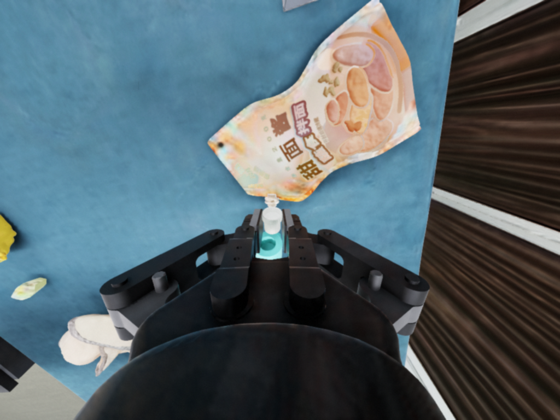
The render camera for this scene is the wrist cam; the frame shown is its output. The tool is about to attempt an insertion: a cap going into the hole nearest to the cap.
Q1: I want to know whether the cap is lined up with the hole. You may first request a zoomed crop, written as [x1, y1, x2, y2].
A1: [220, 170, 320, 270]
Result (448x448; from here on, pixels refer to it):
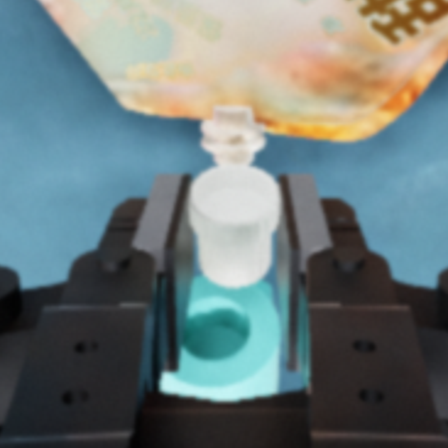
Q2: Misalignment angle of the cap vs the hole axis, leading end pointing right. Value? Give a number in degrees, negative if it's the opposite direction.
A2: 0
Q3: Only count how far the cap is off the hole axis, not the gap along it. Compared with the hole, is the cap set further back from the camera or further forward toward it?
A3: Further back
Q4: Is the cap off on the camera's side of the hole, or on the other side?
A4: the other side
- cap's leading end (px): (235,261)
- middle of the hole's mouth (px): (213,328)
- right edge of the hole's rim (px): (250,326)
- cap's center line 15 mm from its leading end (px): (234,208)
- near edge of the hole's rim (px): (214,361)
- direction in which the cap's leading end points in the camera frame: [-0.02, 0.74, 0.67]
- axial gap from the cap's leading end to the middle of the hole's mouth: 11 mm
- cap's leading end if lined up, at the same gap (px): (212,296)
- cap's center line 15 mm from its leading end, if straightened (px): (234,213)
